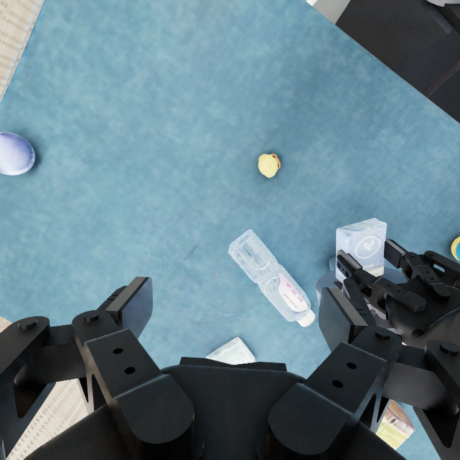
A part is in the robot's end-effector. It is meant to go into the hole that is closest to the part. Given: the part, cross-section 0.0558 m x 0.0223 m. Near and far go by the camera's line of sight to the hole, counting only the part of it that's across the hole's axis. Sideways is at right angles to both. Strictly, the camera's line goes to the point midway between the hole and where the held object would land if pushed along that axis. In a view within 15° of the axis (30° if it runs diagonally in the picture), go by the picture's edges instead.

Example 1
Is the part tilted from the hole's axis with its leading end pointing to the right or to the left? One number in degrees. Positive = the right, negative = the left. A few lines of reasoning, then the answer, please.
Leading end at (359, 277)
50 mm back along its center line: (360, 244)
If it were straight, that would be at (354, 240)
The difference has a component of 5.0 px to the right
At about 0.89 px/mm, that's 5.0 / 0.89 = 5.6 mm
Its tail end leans asin(5.6 / 50) = 6° that way, so its leading end points to the left
So: -6

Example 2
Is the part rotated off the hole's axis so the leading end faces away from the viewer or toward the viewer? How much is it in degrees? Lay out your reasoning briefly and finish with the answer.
If it were straight, the part would be seen about 65° from end-on
It's seen about 52° from end-on
Its tail end leans 65 - 52 = 13° toward the viewer, so its leading end points away from the viewer
So: away, 13 degrees

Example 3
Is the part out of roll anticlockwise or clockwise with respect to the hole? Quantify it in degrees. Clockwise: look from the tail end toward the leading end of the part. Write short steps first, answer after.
Across its leading end, its midline runs from (341, 283) to (378, 270)
Matched to the hole, that would run from (338, 280) to (381, 273)
So it's rolled about 14° anticlockwise
So: anticlockwise, 14 degrees
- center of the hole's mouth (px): (360, 282)
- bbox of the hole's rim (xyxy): [333, 274, 387, 289]
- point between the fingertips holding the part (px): (361, 250)
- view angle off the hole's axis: 65 degrees
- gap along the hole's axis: 7.3 mm
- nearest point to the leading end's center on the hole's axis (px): (359, 276)
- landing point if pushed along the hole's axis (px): (360, 282)
